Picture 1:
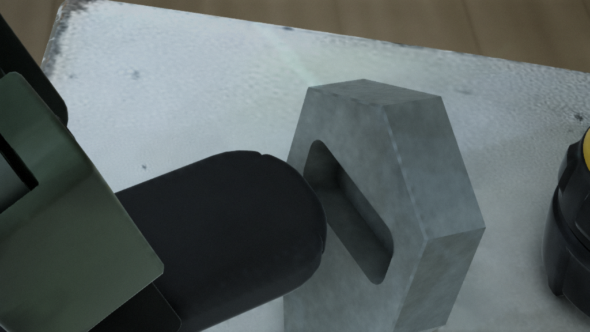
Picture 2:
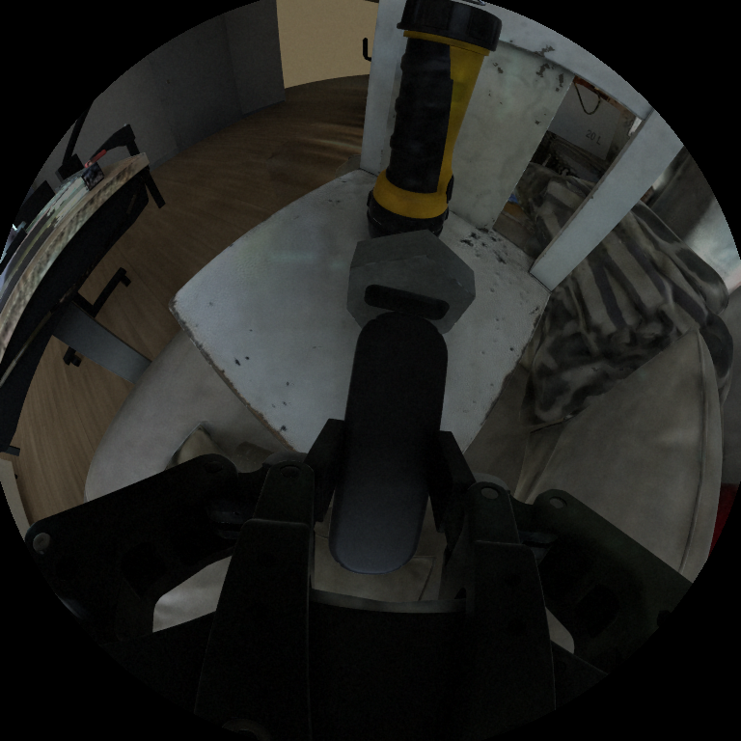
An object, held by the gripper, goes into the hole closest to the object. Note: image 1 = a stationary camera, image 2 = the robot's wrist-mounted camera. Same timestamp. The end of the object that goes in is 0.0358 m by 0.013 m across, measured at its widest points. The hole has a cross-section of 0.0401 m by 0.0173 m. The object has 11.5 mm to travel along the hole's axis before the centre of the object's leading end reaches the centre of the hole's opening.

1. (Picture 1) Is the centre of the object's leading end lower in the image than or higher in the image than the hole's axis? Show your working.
Leading end at (310, 197), hole at (346, 210)
Gap along the axis ≈ 11.5 mm
Pushed straight in, it lands at (351, 189)
Its miss has a component of 19.6 px up in the image
Scale that way ≈ 4.18 px/mm
Offset = 19.6 / 4.18 = 4.7 mm
Answer: higher

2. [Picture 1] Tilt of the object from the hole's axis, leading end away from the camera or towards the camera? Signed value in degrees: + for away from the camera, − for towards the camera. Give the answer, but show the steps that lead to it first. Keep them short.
If it were straight, the object would be seen about 60° from end-on
It's seen about 68° from end-on
Its tail end leans 68 - 60 = 8° away from the camera, so its leading end points towards the camera
Answer: -8

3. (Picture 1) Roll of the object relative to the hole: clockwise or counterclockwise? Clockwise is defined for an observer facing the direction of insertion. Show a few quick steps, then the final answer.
Across its leading end, its midline runs from (291, 171) to (331, 225)
Matched to the hole, that would run from (290, 172) to (331, 223)
So it's rolled about 3° clockwise
Answer: clockwise

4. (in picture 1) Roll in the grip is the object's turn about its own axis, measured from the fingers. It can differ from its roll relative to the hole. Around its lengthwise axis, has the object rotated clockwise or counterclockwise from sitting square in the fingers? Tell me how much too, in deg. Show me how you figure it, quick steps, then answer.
Across its leading end, its midline runs from (291, 171) to (331, 225)
Square in the fingers, that would run from (290, 176) to (331, 220)
So it's rolled about 10° clockwise
Answer: clockwise, 10 deg

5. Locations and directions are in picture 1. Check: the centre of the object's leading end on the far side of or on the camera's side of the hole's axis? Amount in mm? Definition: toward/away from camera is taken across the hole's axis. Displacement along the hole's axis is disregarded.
camera's side, 4.4 mm

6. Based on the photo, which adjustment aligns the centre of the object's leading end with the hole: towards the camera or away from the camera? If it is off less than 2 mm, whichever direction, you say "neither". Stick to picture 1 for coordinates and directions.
away
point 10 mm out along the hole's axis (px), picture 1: (311, 218)
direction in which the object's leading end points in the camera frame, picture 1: [0.86, -0.34, 0.37]
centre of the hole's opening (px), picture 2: (406, 303)
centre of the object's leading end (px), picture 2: (406, 315)
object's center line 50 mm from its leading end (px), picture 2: (390, 434)
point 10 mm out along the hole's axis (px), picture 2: (404, 320)
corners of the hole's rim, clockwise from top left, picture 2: (366, 282), (453, 303), (440, 322), (362, 304)
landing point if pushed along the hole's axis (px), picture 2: (408, 295)
